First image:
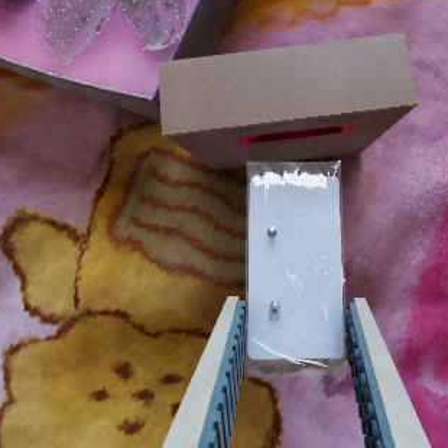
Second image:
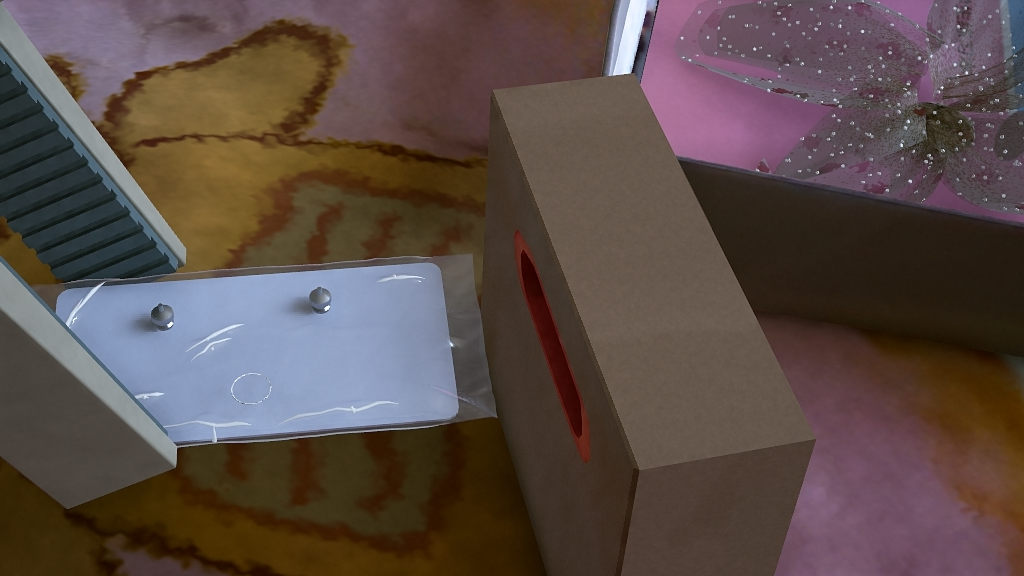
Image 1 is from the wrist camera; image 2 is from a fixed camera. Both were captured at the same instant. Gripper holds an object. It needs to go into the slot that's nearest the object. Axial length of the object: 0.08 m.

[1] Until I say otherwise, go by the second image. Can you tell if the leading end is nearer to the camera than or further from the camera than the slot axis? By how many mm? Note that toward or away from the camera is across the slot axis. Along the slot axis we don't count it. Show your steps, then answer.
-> The second image: leading end at [485, 332], slot at [549, 338]
The first image: leading end at [293, 161], slot at [295, 134]
Let g be the gap along the axis, d the offset away from the second image's camera, and s the offset downward in the second image
s ≈ -2.7 mm
In the second image it looks 11.1 mm out along the axis: 0.97 g + 0.22 d = 11.1
In the first image it looks -2.0 mm across the axis (right is positive): -0.71 d + 0.71 s = -2.0
Solving: g = 11.4 mm, d = 0.1 mm
Answer: further, 0.1 mm
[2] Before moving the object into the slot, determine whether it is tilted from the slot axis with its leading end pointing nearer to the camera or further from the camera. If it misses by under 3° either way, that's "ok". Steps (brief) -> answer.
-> If it were straight, the object would be seen about 80° from end-on
It's seen about 85° from end-on
Its tail end leans 85 - 80 = 5° further from the camera, so its leading end points nearer to the camera
Answer: nearer
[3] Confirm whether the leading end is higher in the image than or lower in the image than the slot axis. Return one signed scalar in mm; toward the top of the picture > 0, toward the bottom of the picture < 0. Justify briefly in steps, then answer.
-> Leading end at [485, 332], slot at [549, 338]
Gap along the axis ≈ 11.3 mm
Pushed straight in, it lands at [547, 323]
Its miss has a component of 15.5 px toward the top of the picture
Scale that way ≈ 5.67 px/mm
Offset = 15.5 / 5.67 = 2.7 mm
Answer: 2.7
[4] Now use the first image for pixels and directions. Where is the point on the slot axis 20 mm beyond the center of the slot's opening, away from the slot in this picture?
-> [301, 181]
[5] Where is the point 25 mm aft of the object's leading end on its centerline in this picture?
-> [294, 223]
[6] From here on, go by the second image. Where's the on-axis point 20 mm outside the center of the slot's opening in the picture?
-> [438, 355]
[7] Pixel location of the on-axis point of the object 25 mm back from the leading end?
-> [341, 343]
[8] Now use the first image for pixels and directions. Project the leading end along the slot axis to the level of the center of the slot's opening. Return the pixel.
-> [290, 134]
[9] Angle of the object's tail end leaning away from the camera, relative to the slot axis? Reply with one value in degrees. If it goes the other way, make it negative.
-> 1
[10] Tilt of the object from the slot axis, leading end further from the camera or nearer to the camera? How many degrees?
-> nearer, 1°
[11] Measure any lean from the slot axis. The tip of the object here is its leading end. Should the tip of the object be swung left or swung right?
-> It should be swung left.
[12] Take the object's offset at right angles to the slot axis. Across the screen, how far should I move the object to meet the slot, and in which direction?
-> 2.1 mm to the right
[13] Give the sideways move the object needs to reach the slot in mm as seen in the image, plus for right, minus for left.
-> +2.1 mm
